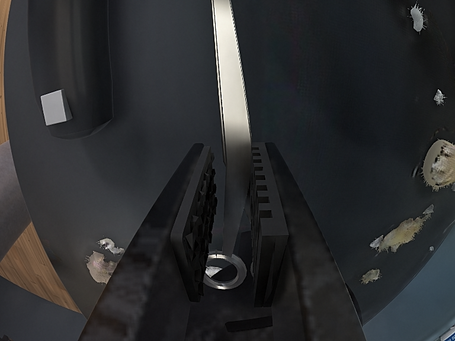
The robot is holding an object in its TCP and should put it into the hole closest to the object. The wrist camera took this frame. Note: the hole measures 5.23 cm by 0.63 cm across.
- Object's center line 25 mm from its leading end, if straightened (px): (247, 257)
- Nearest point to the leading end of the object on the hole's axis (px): (275, 311)
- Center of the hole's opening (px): (274, 320)
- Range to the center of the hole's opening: 12.1 cm
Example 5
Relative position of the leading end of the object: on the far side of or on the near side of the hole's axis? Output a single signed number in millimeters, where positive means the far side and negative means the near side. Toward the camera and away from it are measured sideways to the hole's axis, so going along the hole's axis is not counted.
14.8
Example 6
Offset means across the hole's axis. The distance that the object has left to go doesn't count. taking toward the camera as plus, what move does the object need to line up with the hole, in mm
+14.8 mm
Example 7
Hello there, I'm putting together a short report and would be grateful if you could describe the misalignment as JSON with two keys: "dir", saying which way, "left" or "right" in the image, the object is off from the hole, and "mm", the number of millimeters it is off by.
{"dir": "left", "mm": 12.7}
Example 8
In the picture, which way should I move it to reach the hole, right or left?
right
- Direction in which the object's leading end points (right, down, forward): [0.12, 0.89, 0.45]
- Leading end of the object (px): (250, 287)
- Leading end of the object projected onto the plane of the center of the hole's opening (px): (250, 297)
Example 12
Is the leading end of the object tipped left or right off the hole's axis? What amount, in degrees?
0°
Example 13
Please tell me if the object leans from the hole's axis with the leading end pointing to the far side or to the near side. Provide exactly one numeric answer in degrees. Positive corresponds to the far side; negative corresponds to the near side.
-1
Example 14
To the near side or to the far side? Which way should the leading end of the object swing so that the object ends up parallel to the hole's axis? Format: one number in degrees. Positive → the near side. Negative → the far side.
-1
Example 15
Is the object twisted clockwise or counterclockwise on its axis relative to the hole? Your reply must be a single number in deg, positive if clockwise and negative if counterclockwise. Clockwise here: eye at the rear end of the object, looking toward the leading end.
6
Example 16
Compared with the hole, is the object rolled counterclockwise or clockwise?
Clockwise
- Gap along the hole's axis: 11.7 mm
